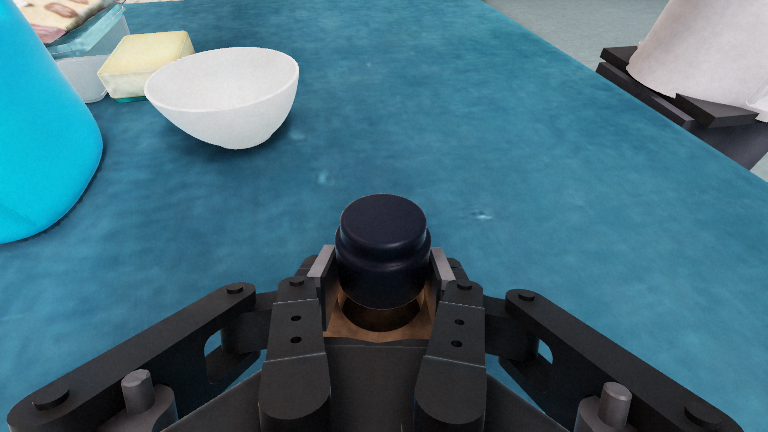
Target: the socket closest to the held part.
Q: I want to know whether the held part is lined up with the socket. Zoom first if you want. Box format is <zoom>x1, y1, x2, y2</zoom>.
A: <zoom>260, 170, 480, 390</zoom>
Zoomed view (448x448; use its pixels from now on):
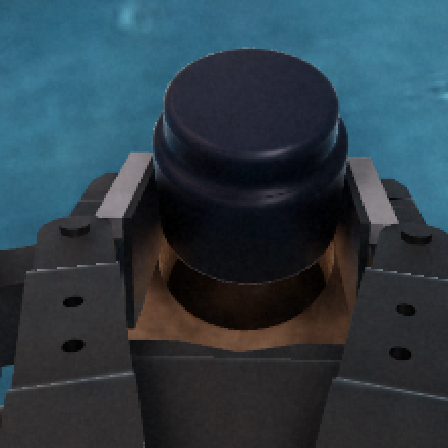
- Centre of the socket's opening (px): (246, 246)
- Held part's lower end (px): (249, 215)
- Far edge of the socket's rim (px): (245, 176)
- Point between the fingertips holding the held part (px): (249, 204)
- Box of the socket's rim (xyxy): [158, 176, 333, 330]
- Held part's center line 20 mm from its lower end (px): (250, 150)
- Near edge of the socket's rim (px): (246, 330)
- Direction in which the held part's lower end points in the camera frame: [-0.02, 0.79, 0.62]
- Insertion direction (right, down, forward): [0.00, 0.70, 0.72]
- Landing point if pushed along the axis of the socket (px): (249, 237)
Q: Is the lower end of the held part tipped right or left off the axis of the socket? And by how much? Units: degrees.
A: Left, 1°
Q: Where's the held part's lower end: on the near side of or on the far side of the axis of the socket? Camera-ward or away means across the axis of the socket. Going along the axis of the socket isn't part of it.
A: Far side
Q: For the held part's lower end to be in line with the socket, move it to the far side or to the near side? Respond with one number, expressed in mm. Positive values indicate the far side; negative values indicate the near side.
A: -2.4
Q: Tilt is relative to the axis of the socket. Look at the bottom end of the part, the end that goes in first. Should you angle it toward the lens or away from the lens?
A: away
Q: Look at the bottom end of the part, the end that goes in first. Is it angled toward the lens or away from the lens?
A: toward
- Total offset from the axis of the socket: 2.5 mm
